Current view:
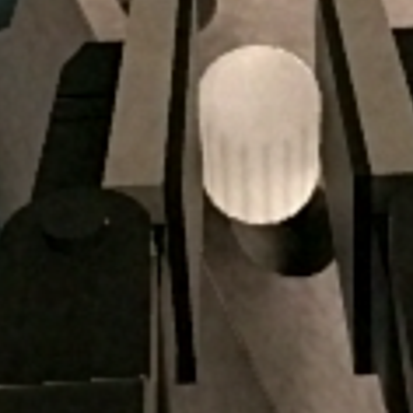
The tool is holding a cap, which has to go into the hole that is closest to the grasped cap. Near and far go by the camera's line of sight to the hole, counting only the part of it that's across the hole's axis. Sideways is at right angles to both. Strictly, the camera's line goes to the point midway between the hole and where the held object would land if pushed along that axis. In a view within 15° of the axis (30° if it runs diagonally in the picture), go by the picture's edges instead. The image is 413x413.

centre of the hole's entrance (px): [287, 221]
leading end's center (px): [259, 177]
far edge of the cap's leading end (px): [285, 134]
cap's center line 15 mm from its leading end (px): [258, 107]
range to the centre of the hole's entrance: 15.7 cm
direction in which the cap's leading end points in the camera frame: [0.03, 0.67, 0.74]
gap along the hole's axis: 4 mm
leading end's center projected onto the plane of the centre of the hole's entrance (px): [248, 195]
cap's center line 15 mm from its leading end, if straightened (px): [303, 108]
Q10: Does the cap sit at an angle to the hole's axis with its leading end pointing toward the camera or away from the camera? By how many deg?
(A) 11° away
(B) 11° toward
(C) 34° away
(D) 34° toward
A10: A
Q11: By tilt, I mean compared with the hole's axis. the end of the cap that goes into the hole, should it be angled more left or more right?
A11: left
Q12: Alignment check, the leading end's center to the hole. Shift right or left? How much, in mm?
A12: right, 6 mm
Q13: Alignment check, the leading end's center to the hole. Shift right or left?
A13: right
